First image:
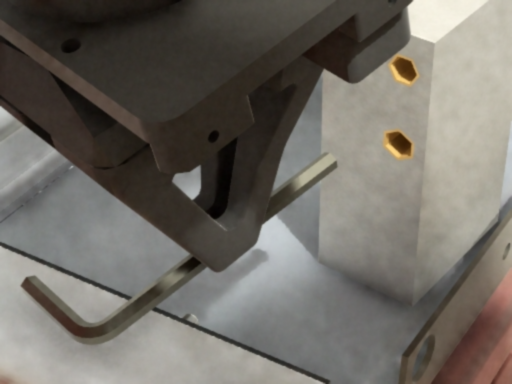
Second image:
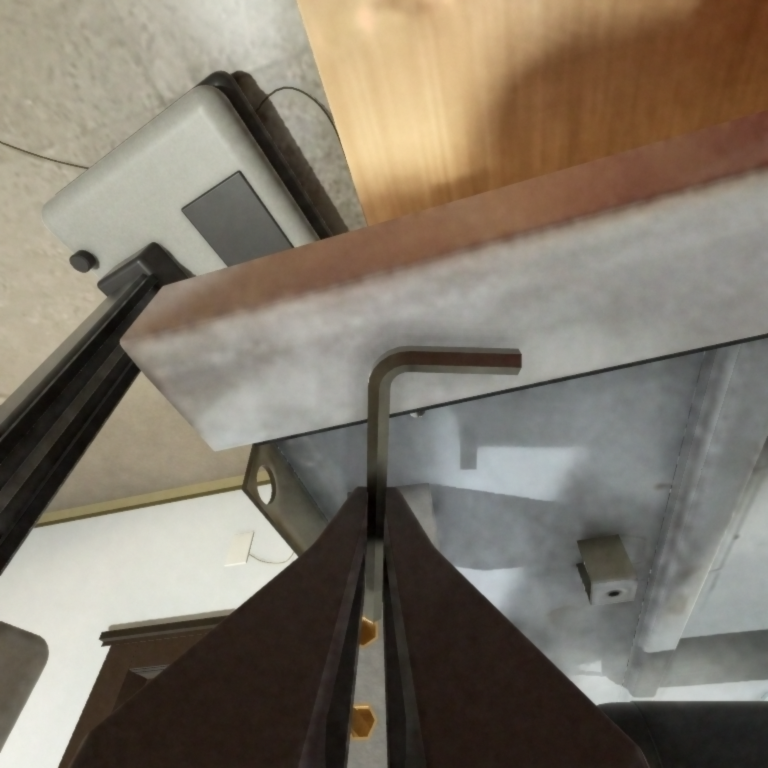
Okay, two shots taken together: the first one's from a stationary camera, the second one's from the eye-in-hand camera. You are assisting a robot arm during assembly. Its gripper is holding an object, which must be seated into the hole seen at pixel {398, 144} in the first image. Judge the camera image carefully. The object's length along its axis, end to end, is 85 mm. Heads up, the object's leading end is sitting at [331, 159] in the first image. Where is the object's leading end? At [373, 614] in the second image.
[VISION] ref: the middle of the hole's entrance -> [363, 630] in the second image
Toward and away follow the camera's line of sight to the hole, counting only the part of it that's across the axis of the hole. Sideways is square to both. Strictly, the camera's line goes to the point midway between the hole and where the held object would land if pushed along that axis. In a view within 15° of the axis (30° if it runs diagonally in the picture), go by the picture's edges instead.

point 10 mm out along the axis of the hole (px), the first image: [379, 161]
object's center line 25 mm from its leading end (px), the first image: [262, 210]
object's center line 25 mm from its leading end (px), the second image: [376, 554]
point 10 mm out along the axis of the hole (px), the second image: [356, 618]
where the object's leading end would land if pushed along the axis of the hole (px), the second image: [386, 643]
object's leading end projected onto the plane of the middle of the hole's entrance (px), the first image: [375, 123]
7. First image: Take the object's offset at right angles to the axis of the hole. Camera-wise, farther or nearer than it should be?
Farther
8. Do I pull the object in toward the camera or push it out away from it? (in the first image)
Pull it in toward the camera, 1.3 mm.
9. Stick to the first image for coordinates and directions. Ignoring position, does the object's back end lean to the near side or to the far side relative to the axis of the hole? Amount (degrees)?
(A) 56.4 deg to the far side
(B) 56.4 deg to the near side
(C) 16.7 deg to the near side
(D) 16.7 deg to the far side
D
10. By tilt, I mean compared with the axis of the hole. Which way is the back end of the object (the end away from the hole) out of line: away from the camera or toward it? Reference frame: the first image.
Away from the camera
